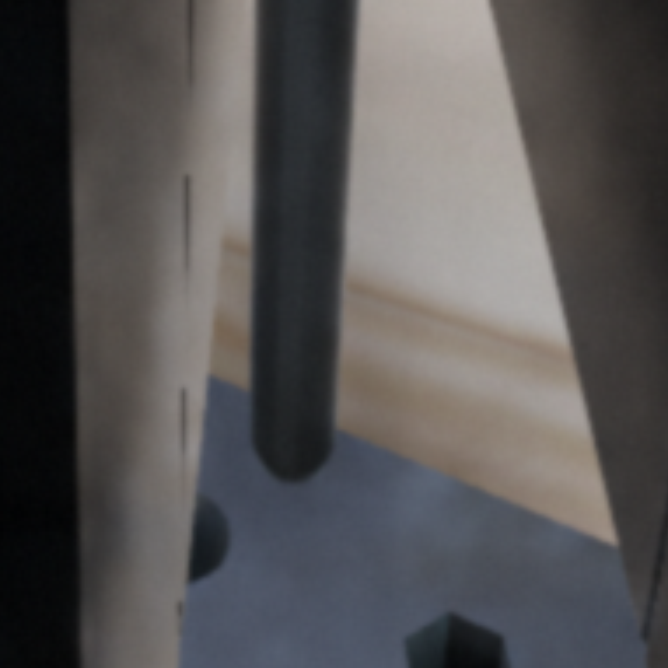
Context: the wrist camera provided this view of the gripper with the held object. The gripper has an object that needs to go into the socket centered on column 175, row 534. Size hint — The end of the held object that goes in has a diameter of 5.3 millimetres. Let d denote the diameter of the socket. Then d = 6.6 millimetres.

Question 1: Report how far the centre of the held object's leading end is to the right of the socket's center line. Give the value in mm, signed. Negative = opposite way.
7

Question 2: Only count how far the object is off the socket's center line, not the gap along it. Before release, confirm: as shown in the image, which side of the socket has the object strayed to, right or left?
Right

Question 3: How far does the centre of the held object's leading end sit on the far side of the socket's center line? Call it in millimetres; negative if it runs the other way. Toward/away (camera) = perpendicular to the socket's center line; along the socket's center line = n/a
0
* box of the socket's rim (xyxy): [120, 487, 230, 583]
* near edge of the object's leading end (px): (291, 497)
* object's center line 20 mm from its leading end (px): (299, 205)
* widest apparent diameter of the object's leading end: 76 px
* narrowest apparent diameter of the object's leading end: 63 px
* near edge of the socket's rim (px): (171, 584)
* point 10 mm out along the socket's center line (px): (177, 416)
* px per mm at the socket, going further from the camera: 14.6
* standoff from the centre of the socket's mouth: 7 mm
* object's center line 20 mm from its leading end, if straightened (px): (306, 207)
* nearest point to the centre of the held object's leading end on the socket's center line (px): (177, 453)
